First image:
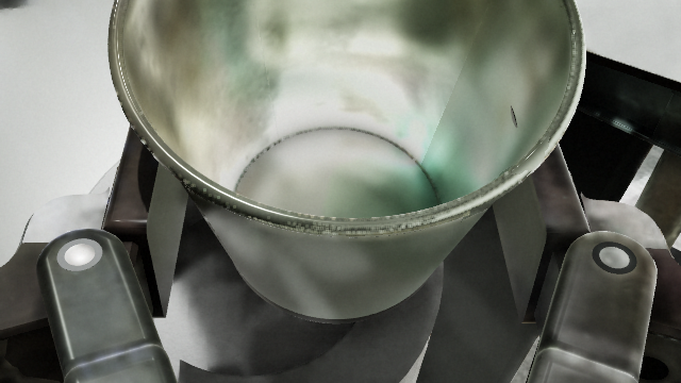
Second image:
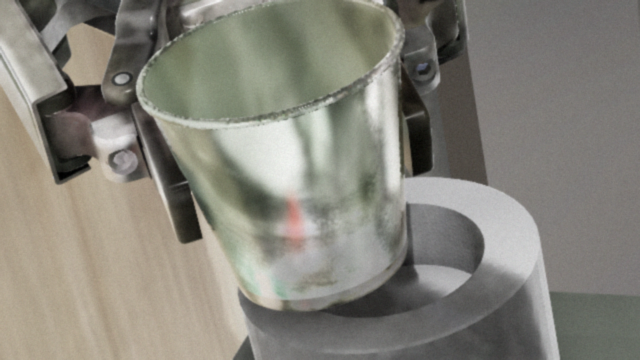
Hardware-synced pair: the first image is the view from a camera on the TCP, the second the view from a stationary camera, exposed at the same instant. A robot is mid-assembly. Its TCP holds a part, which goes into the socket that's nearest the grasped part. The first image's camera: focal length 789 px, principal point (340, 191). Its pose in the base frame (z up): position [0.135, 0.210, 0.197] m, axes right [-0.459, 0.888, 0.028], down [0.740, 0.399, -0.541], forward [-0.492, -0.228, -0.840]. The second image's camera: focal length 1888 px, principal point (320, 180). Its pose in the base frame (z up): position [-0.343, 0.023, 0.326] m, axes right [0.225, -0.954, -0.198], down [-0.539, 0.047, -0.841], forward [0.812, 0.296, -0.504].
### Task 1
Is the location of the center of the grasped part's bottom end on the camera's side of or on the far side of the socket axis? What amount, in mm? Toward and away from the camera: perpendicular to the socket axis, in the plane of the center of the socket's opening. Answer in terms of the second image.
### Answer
Camera's side, 7.0 mm
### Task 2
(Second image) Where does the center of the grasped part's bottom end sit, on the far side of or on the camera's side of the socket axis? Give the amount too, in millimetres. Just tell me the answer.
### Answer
Camera's side, 7.0 mm
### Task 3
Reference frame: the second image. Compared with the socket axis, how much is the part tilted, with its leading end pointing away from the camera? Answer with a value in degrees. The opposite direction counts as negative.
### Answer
-2
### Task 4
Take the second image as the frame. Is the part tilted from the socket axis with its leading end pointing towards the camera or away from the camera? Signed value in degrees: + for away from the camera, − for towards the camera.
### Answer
-2
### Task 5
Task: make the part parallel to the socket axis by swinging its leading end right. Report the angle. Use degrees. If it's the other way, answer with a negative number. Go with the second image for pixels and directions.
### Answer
-1
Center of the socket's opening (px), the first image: (252, 256)
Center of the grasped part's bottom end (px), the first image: (335, 223)
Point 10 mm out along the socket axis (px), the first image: (249, 233)
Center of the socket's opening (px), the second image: (386, 258)
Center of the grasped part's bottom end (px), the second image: (323, 265)
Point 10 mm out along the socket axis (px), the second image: (379, 228)
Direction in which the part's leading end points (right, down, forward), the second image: [0.21, 0.86, 0.47]
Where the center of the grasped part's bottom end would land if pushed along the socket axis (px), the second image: (328, 286)
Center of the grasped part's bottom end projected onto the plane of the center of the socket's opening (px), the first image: (334, 238)
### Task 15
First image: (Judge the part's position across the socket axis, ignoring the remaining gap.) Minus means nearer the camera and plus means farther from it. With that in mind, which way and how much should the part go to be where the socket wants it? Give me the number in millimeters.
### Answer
-3.3 mm
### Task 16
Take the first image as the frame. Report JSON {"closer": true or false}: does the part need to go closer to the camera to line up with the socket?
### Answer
{"closer": true}
